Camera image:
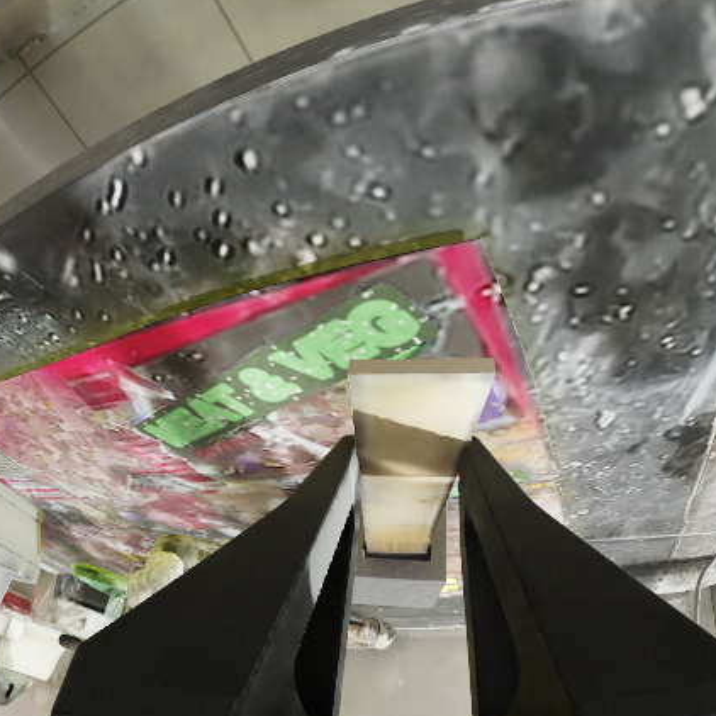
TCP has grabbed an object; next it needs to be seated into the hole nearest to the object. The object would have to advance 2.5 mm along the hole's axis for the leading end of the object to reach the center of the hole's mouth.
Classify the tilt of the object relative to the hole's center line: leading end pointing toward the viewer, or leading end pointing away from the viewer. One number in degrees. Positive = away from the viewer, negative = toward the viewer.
+6.1
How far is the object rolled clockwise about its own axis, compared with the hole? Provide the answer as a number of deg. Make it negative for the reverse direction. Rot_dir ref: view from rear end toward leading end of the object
-2.5
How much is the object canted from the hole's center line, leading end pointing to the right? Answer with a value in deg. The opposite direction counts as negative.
+0.4
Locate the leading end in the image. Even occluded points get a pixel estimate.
x=396, y=549
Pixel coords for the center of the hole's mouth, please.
x=397, y=551
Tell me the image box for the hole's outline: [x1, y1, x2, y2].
[362, 540, 431, 561]
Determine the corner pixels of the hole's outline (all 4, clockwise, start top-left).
x=363, y=540, x=431, y=544, x=430, y=561, x=362, y=557
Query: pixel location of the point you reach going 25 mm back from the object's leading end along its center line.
x=398, y=533
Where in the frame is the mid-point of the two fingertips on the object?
x=409, y=457
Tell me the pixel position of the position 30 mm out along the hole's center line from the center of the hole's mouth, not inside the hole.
x=401, y=523
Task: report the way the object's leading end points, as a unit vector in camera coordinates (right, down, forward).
[0.00, 0.55, 0.84]
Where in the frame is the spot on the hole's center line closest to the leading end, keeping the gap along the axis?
x=397, y=549
